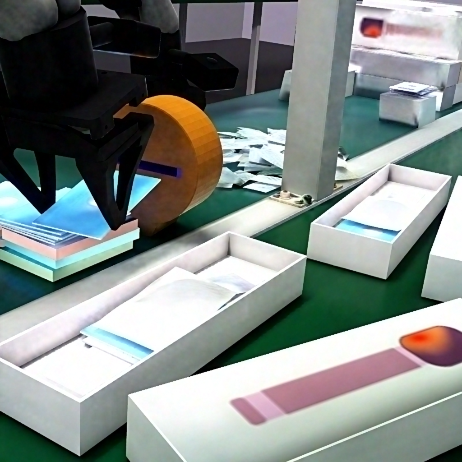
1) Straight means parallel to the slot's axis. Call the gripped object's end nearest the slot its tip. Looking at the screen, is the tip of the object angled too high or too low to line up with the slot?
Too high

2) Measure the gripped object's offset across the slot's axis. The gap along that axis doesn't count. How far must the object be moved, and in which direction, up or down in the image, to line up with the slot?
1.8 mm up

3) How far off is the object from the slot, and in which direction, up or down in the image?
1.8 mm down

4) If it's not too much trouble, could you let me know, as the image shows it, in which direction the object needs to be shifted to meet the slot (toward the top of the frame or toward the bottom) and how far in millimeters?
Toward the top of the frame, 1.8 mm

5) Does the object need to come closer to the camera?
No.

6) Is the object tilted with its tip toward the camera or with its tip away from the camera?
It's tilted 6° with its tip toward the camera.

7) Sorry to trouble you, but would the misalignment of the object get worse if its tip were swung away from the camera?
No

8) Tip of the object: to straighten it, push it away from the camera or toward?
Away
